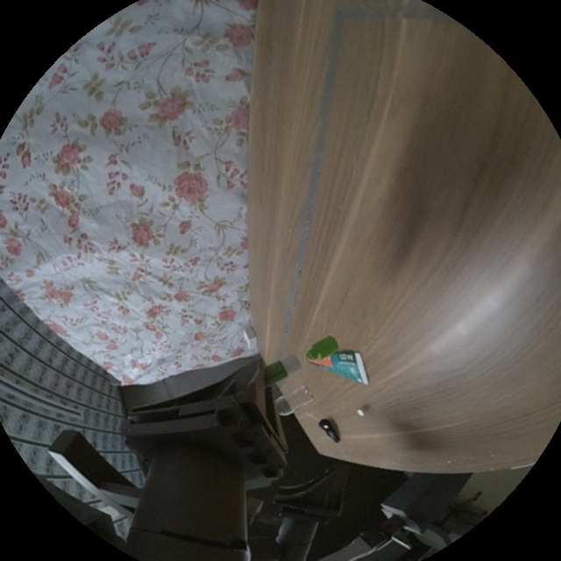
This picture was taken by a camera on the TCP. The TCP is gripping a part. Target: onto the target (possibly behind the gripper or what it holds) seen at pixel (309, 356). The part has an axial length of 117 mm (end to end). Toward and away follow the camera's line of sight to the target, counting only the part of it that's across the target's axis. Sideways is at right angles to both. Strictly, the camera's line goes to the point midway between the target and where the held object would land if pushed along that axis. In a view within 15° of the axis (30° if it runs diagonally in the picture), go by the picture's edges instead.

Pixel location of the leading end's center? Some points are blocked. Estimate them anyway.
(297, 361)
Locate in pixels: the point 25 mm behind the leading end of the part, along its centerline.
(272, 373)
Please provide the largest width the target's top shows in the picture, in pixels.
11 px
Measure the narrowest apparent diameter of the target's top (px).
4 px
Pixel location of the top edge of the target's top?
(306, 351)
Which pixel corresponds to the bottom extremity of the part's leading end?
(302, 370)
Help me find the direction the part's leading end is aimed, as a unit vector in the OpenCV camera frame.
[0.89, -0.36, 0.27]
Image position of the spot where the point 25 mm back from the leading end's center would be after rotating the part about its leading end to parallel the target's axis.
(272, 373)
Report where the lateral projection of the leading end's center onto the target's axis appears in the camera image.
(298, 362)
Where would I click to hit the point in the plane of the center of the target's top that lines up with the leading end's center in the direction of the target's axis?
(309, 355)
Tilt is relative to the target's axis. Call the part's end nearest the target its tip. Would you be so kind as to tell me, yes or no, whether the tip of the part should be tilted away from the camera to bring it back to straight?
Yes
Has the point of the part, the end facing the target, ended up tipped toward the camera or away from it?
Toward the camera
